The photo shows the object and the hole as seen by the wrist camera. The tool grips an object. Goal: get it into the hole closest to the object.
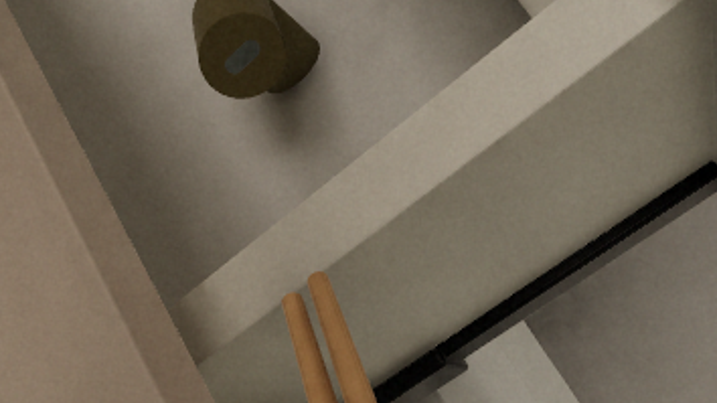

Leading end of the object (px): [304, 288]
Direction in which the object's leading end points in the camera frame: [-0.15, -0.61, 0.78]
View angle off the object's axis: 36°
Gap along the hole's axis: 145.5 mm
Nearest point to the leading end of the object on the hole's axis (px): [307, 295]
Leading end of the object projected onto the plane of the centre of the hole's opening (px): [240, 51]

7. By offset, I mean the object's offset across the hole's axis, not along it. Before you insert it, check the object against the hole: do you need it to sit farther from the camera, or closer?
Farther
